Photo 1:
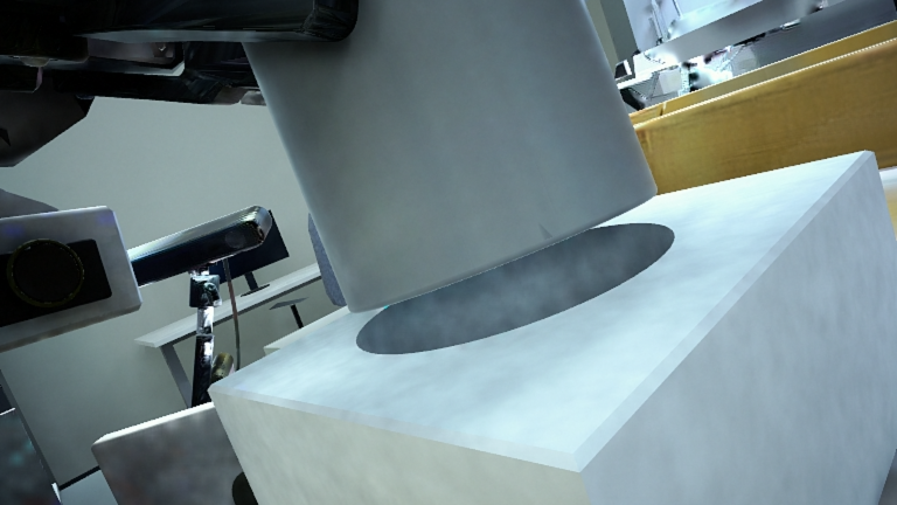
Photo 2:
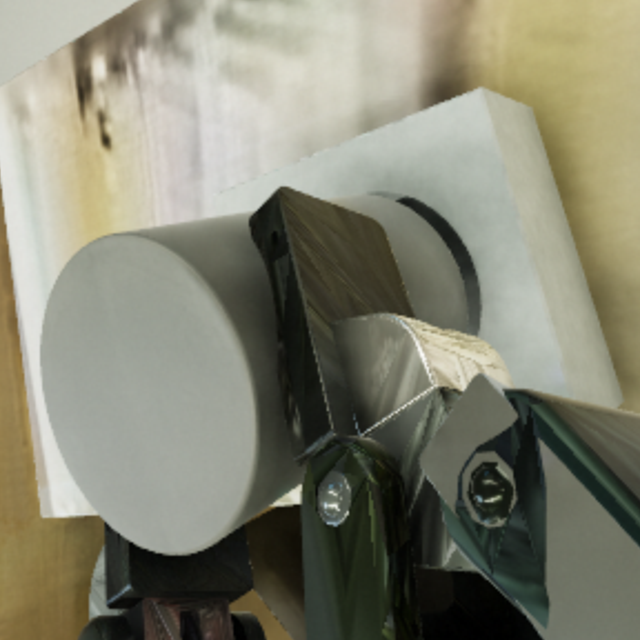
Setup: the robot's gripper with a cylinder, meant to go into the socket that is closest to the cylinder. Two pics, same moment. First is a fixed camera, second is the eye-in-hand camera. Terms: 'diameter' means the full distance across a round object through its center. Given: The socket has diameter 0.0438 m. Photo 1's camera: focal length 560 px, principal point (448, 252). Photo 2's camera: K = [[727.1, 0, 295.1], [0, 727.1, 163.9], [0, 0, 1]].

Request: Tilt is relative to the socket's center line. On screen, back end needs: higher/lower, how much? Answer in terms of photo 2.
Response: Higher, 6°
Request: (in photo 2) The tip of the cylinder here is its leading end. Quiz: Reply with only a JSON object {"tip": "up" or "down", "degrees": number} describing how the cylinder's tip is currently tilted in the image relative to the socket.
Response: {"tip": "up", "degrees": 6}
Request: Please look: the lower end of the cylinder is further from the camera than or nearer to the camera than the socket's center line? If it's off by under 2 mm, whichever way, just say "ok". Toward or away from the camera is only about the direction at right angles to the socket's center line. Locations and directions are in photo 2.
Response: ok
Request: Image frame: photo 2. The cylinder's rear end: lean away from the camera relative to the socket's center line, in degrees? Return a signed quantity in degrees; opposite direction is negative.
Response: 3
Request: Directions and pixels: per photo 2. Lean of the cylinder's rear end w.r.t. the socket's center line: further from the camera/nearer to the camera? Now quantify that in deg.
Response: 3° further
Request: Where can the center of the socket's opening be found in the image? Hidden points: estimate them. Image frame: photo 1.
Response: (507, 280)
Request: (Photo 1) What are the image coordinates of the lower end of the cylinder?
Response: (500, 253)
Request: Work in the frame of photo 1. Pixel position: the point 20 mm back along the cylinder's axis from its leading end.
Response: (445, 115)
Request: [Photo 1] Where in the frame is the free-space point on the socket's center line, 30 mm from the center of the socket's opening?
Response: (431, 65)
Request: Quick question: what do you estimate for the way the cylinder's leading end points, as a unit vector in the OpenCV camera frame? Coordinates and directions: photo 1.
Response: [0.37, 0.93, 0.02]
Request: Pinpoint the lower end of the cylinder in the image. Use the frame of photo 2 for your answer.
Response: (368, 299)
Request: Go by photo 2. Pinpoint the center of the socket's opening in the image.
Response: (379, 297)
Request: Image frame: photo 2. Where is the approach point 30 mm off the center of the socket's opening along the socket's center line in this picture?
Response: (294, 312)
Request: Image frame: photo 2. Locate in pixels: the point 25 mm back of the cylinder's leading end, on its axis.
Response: (294, 328)
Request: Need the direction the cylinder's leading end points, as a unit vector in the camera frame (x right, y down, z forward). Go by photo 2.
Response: [0.59, -0.05, 0.80]
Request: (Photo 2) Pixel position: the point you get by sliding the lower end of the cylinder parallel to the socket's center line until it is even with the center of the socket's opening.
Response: (377, 298)
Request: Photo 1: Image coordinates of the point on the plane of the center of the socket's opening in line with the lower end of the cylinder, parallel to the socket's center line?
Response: (509, 279)
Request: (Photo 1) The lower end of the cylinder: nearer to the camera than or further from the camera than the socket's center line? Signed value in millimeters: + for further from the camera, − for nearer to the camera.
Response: 0.3
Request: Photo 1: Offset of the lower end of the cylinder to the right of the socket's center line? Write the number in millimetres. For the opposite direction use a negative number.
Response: 0.3
